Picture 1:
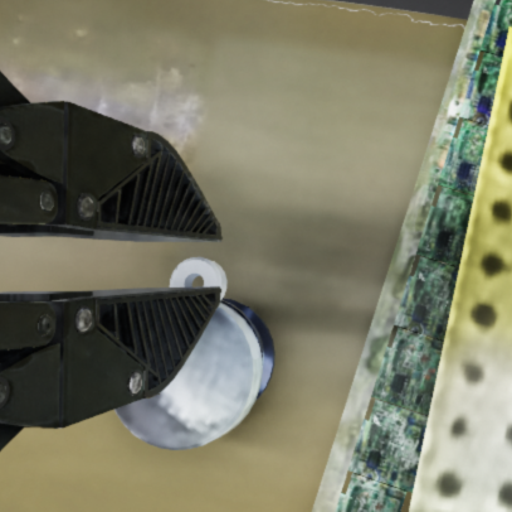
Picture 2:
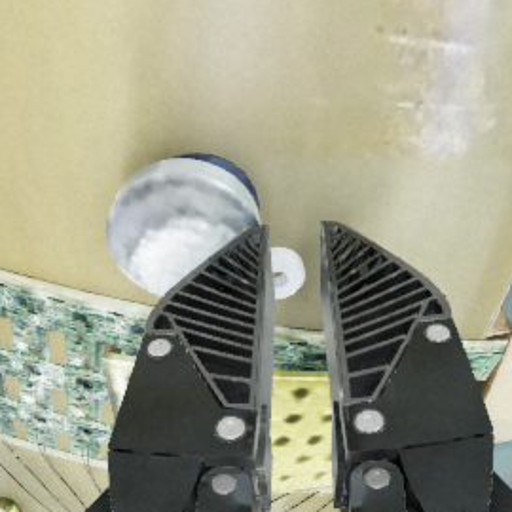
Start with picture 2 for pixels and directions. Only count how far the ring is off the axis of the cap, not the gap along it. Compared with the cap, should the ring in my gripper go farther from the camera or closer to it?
It should go closer to the camera.

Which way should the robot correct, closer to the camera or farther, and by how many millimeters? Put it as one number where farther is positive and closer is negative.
-5 mm

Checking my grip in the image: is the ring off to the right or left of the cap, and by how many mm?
Right, 27 mm
